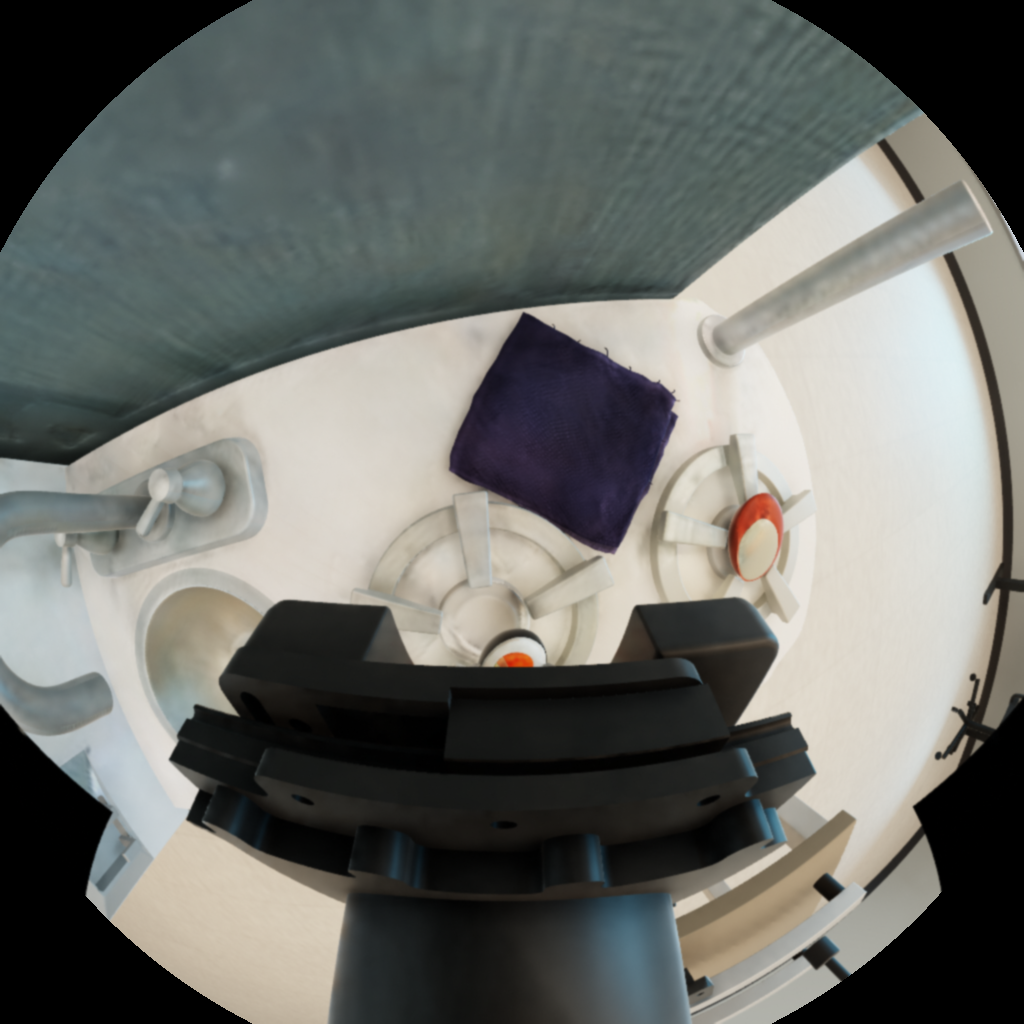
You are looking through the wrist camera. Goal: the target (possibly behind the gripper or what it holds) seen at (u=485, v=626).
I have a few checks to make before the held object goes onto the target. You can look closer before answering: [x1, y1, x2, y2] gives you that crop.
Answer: [420, 550, 610, 740]
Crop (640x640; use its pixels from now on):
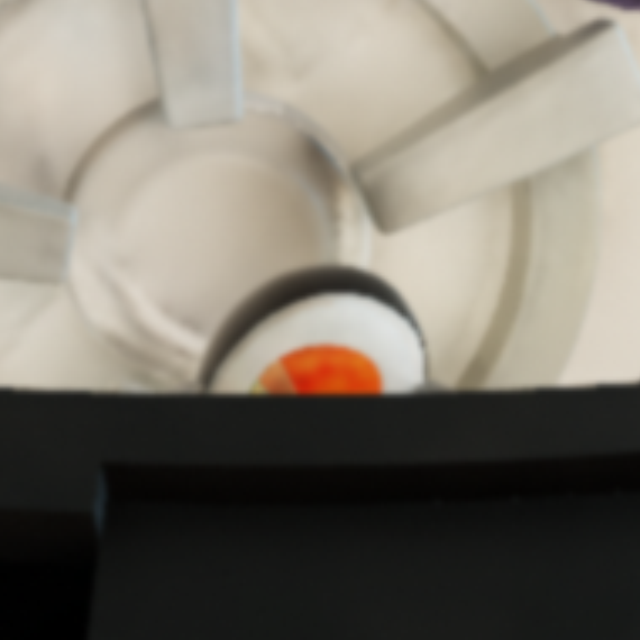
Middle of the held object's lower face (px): (304, 377)
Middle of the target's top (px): (219, 257)
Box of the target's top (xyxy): [106, 148, 331, 362]
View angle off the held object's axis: 13°
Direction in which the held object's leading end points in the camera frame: [-0.09, 0.16, 0.98]
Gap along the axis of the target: 29.1 mm
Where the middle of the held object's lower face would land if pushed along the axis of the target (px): (277, 309)

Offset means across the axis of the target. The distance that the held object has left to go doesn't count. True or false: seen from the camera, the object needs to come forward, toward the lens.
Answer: True

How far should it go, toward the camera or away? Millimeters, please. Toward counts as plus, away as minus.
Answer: +11.3 mm

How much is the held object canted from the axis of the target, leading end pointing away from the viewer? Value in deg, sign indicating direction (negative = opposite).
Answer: 10

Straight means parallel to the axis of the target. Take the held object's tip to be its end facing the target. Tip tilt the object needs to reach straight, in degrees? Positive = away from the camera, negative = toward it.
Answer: -10°

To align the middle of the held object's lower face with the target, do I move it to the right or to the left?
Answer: Left

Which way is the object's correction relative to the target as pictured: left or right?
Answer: Left
